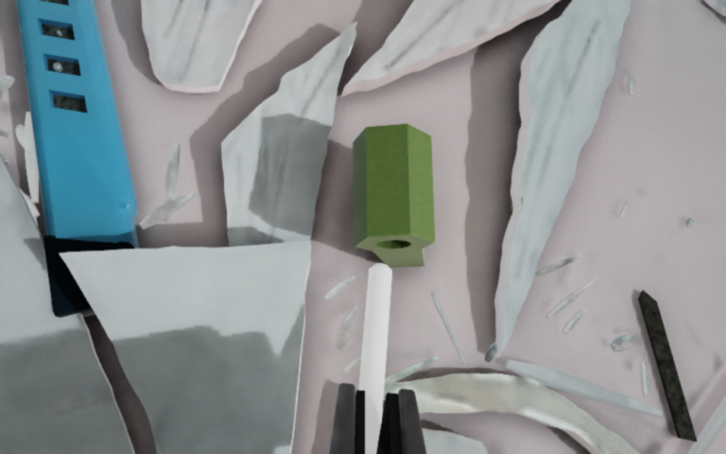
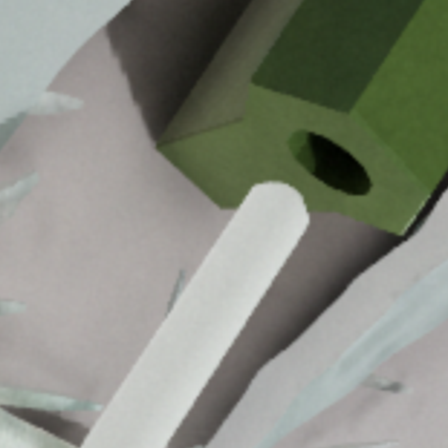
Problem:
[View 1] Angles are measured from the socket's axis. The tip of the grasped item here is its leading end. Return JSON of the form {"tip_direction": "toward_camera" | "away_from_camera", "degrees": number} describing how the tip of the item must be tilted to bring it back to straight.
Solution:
{"tip_direction": "toward_camera", "degrees": 8}
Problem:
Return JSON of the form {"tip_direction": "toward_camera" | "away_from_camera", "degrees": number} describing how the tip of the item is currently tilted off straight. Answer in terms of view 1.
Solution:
{"tip_direction": "away_from_camera", "degrees": 8}
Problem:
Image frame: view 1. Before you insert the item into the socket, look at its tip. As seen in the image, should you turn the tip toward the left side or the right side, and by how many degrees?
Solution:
The left side, 5 degrees
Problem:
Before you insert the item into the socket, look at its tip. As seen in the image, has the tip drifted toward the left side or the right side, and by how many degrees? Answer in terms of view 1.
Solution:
The right side, 5 degrees
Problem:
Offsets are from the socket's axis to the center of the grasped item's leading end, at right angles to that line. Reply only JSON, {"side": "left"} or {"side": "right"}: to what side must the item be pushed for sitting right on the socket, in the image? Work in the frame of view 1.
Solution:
{"side": "right"}
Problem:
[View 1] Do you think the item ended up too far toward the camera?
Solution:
Yes
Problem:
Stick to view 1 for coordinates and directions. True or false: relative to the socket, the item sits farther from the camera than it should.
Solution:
False
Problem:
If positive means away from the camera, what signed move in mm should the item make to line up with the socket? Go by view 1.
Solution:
+2.9 mm
